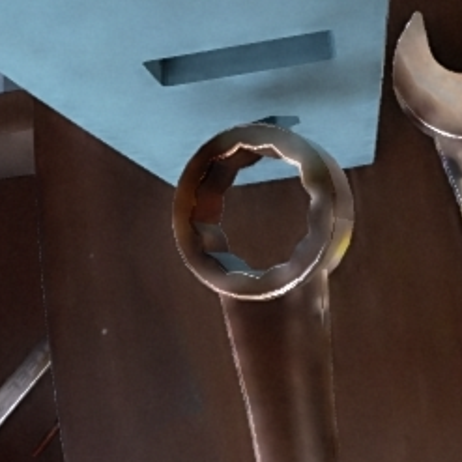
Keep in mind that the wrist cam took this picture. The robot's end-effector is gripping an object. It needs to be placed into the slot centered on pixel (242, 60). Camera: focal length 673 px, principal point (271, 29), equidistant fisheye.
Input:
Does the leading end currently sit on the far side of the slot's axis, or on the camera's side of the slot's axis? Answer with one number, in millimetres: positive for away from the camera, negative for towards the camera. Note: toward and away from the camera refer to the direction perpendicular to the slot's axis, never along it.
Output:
14.7
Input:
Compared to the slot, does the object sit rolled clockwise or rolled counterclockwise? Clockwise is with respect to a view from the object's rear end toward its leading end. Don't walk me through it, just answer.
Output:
counterclockwise
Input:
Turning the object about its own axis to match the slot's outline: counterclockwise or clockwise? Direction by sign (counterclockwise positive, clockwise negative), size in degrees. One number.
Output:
-16
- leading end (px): (250, 129)
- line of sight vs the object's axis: 75°
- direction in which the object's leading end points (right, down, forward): [-0.14, -0.91, 0.40]
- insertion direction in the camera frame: [-0.13, -0.91, 0.39]
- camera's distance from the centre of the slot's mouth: 10.7 cm
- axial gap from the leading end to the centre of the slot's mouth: 7.6 mm
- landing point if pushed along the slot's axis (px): (245, 89)
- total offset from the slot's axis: 14.7 mm
